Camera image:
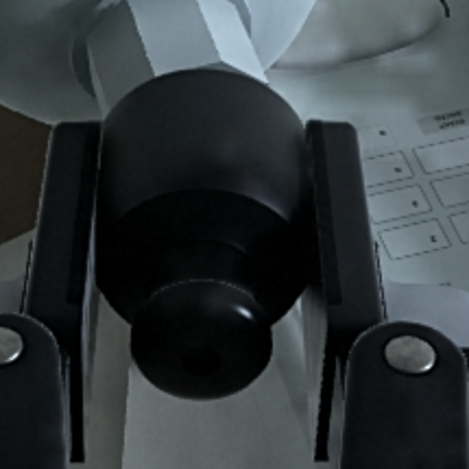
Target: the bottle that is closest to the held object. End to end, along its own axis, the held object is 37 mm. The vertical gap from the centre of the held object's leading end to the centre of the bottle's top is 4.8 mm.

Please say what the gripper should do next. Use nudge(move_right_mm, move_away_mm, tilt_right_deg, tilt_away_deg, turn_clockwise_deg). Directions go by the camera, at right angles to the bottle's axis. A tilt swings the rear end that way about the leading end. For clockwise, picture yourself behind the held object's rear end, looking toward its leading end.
nudge(0.0, 0.0, 13, 14, 0)
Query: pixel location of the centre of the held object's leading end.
(202, 151)
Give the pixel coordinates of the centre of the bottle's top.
(193, 124)
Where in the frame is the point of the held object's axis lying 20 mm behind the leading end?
(201, 256)
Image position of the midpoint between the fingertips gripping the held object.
(202, 175)
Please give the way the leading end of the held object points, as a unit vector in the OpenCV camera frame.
[-0.01, -0.54, 0.84]
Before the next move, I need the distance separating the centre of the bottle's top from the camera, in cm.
19.5 cm
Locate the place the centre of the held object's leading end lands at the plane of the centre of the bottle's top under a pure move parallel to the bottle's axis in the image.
(192, 125)
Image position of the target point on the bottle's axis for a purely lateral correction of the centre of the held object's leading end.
(203, 151)
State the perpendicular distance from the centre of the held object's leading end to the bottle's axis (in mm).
0.0
